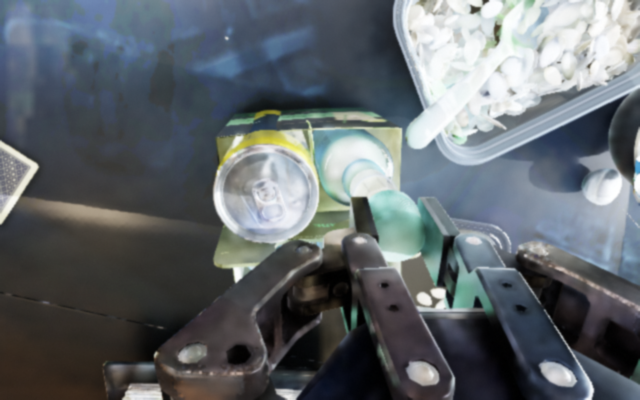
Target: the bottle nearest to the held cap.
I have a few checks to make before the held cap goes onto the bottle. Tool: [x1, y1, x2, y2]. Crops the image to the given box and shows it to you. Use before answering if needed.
[330, 160, 430, 260]
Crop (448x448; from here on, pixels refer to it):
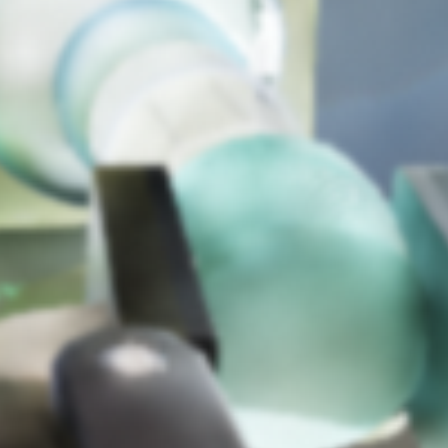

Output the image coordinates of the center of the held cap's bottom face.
(261, 244)

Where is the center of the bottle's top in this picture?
(235, 210)

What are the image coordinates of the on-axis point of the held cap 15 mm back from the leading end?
(287, 315)

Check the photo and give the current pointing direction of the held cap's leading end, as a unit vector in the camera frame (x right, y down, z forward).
[0.00, -0.42, 0.91]

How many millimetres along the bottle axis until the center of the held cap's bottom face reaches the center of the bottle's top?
10.6 mm

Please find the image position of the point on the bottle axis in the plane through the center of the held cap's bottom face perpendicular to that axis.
(262, 246)

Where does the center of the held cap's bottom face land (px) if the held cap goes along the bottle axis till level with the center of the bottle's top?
(235, 208)

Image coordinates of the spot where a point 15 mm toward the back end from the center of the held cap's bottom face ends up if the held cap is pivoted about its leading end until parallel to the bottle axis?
(304, 303)

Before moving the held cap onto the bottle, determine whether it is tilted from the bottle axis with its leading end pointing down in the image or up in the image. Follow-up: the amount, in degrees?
5° up

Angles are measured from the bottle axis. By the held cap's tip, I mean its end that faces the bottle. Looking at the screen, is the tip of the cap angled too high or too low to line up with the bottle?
Too high

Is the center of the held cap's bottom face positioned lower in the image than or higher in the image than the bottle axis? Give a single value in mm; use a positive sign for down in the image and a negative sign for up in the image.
-0.3

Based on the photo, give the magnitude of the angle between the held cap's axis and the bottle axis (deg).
8
